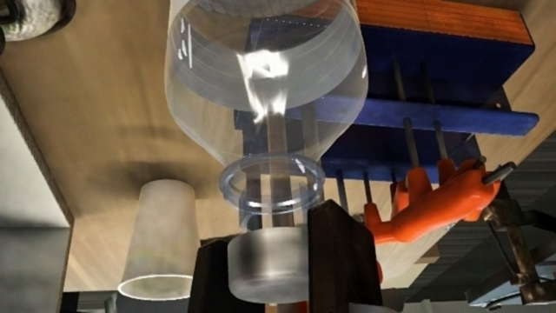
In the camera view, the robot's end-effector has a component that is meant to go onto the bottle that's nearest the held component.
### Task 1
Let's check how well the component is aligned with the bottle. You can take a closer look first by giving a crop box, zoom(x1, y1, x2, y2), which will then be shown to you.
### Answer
zoom(220, 163, 370, 313)
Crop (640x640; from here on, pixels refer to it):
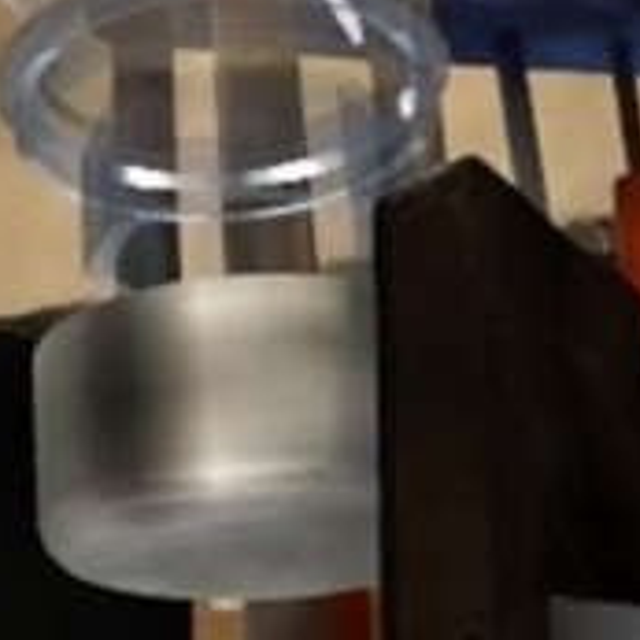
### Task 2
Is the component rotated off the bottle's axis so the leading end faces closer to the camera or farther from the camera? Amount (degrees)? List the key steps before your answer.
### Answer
Leading end at [253, 358]
10 mm back along its center line: [263, 524]
If it were straight, that would be at [265, 523]
The difference has a component of 0.7 px farther from the camera
At about 4.92 px/mm, that's 0.7 / 4.92 = 0.1 mm
Its tail end leans asin(0.1 / 10) = 1° that way, so its leading end points closer to the camera
=> 1 degree closer
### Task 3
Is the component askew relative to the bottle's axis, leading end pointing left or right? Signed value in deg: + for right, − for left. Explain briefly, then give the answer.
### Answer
Leading end at [253, 358]
10 mm back along its center line: [263, 524]
If it were straight, that would be at [265, 523]
The difference has a component of 2.3 px left
At about 17.38 px/mm, that's 2.3 / 17.38 = 0.1 mm
Its tail end leans asin(0.1 / 10) = 1° that way, so its leading end points right
=> +1
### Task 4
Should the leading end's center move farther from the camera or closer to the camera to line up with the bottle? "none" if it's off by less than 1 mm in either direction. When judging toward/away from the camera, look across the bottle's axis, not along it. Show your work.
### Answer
Leading end at [253, 358], bottle at [255, 259]
Gap along the axis ≈ 8.1 mm
Pushed straight on, it lands at [244, 234]
Its miss has a component of 25.5 px closer to the camera
Scale that way ≈ 6.36 px/mm
Offset = 25.5 / 6.36 = 4.0 mm
=> Farther
